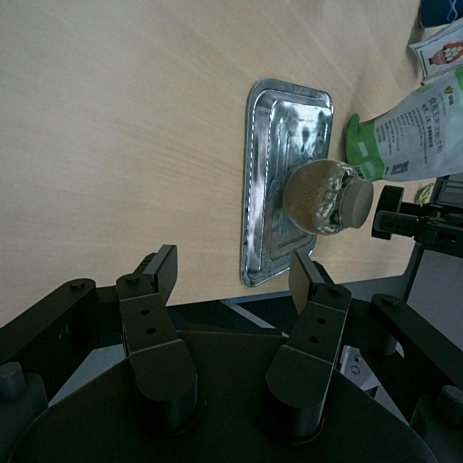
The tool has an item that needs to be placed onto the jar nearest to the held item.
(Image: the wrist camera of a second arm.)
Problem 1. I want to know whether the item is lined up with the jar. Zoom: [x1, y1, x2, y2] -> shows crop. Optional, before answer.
[330, 140, 430, 240]
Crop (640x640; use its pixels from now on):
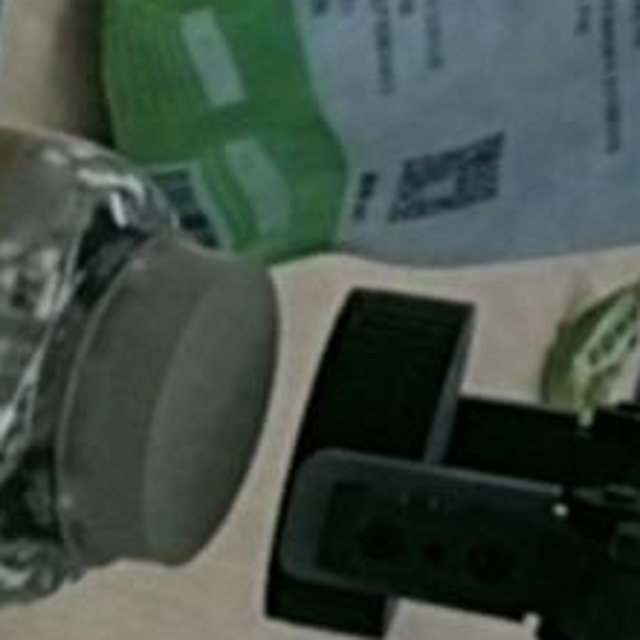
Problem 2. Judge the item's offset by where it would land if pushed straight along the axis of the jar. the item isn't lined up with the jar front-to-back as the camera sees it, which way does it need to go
forward, toward the camera
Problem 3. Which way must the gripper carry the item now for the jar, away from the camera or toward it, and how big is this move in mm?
Toward the camera, 34.2 mm.
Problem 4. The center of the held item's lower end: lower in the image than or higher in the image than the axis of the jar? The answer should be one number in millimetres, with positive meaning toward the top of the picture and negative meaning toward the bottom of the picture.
-3.6
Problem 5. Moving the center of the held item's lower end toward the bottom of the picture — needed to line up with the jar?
No
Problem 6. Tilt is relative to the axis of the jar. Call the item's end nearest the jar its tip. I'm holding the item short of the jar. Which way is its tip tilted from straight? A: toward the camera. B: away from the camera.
A
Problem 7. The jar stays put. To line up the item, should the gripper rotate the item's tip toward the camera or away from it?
Rotate the tip 10° away from the camera.
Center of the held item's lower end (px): [311, 455]
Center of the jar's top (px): [214, 416]
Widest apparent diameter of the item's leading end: 344 px
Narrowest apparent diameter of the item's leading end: 38 px
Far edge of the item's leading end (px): [328, 458]
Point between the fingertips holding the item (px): [333, 469]
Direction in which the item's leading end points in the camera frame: [-0.82, -0.23, 0.53]
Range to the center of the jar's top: 34.7 cm
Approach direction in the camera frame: [-0.70, -0.26, 0.67]
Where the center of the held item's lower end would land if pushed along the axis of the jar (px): [271, 447]
